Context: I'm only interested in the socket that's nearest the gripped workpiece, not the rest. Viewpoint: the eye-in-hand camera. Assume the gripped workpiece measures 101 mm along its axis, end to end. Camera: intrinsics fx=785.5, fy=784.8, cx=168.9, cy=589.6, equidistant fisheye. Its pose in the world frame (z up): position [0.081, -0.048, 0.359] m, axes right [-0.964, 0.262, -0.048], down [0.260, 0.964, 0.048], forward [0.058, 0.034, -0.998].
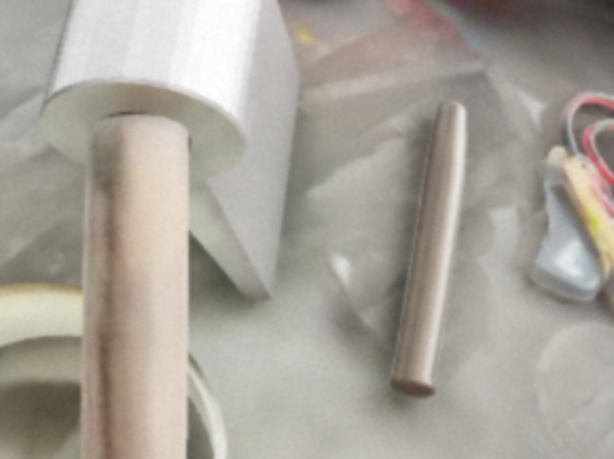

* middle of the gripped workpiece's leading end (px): (137, 134)
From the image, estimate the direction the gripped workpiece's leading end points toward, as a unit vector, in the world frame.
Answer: [-0.27, -0.95, 0.13]
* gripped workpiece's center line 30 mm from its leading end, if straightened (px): (89, 392)
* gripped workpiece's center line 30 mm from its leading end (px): (133, 399)
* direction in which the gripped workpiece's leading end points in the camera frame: [0.01, -0.98, -0.17]
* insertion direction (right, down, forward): [0.15, -0.99, -0.05]
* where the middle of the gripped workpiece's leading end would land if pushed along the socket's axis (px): (143, 105)
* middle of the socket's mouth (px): (141, 137)
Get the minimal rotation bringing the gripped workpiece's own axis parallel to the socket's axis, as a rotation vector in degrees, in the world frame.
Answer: [7, -3, -8]
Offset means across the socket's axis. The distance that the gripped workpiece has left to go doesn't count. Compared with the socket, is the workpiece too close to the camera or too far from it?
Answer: Too close
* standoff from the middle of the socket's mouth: 4 mm
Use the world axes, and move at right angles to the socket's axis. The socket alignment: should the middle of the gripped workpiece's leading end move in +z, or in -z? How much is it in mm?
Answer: -z, 8 mm
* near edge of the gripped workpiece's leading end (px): (141, 113)
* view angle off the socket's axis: 61°
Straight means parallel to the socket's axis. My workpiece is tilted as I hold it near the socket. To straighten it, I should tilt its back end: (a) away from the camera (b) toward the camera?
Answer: b
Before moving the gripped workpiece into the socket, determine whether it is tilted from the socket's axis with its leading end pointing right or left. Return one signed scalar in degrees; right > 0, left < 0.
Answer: -9
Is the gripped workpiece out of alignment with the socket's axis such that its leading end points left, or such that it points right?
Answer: left
